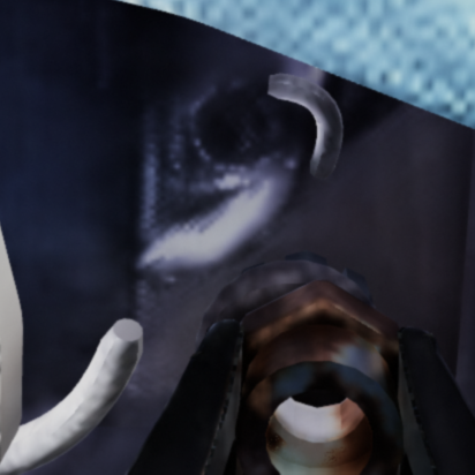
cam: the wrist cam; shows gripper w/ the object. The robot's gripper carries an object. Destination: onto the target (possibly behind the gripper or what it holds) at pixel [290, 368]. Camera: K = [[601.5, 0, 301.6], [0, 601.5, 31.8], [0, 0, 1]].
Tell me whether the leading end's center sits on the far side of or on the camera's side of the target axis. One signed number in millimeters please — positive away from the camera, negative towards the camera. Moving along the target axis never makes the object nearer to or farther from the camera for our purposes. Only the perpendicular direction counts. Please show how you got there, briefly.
Leading end at (318, 361), target at (290, 368)
Gap along the axis ≈ 2.9 mm
Pushed straight on, it lands at (317, 348)
Its miss has a component of 18.9 px towards the camera
Scale that way ≈ 5.34 px/mm
Offset = 18.9 / 5.34 = 3.5 mm
=> -3.5

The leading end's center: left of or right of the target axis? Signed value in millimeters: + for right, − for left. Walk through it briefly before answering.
Leading end at (318, 361), target at (290, 368)
Gap along the axis ≈ 2.9 mm
Pushed straight on, it lands at (317, 348)
Its miss has a component of 27.9 px right
Scale that way ≈ 6.21 px/mm
Offset = 27.9 / 6.21 = 4.5 mm
=> 4.5

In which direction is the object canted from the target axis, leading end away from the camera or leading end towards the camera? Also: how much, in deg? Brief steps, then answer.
Leading end at (318, 361)
10 mm back along its center line: (319, 407)
If it were straight, that would be at (322, 414)
The difference has a component of 7.4 px towards the camera
At about 6.03 px/mm, that's 7.4 / 6.03 = 1.2 mm
Its tail end leans asin(1.2 / 10) = 7° that way, so its leading end points away from the camera
=> 7° away

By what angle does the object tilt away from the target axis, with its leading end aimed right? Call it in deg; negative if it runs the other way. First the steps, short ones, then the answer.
Leading end at (318, 361)
10 mm back along its center line: (319, 407)
If it were straight, that would be at (322, 414)
The difference has a component of 3.5 px left
At about 7.16 px/mm, that's 3.5 / 7.16 = 0.5 mm
Its tail end leans asin(0.5 / 10) = 3° that way, so its leading end points right
=> 3
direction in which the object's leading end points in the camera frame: [0.03, -0.09, 1.00]
